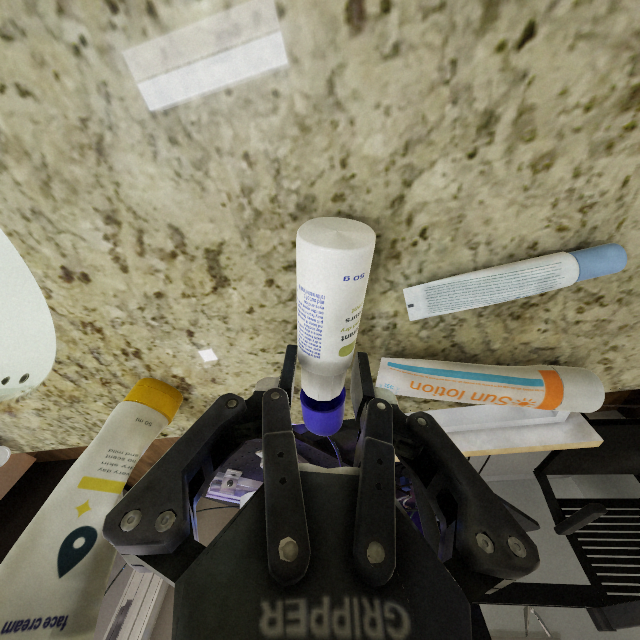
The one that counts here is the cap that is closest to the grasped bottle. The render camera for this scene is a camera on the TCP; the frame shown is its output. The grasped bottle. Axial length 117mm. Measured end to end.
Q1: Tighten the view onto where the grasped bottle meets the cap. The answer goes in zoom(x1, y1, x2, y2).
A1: zoom(190, 200, 430, 440)
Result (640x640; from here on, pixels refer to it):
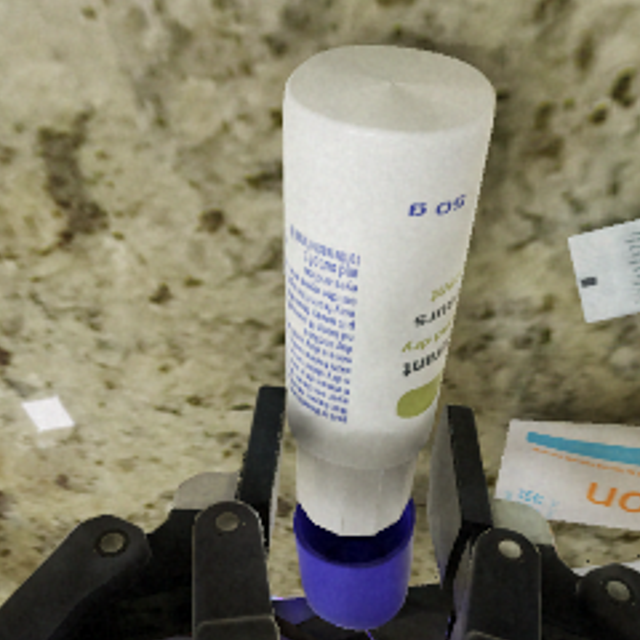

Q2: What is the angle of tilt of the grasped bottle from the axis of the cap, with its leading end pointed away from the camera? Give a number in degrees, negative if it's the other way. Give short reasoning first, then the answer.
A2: If it were straight, the grasped bottle would be seen about 40° from end-on
It's seen about 34° from end-on
Its back end leans 40 - 34 = 6° toward the camera, so its leading end points away from the camera
Final answer: 6

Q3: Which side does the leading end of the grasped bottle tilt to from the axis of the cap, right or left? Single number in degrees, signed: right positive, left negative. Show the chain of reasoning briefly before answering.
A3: Leading end at (352, 485)
50 mm back along its center line: (364, 362)
If it were straight, that would be at (348, 347)
The difference has a component of 15.5 px right
At about 4.21 px/mm, that's 15.5 / 4.21 = 3.7 mm
Its back end leans asin(3.7 / 50) = 4° that way, so its leading end points left
Final answer: -4
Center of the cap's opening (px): (354, 514)
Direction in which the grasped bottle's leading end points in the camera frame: [-0.05, 0.74, 0.67]
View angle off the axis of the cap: 38°
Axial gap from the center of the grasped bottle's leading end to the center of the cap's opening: 17.6 mm
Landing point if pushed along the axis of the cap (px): (353, 524)
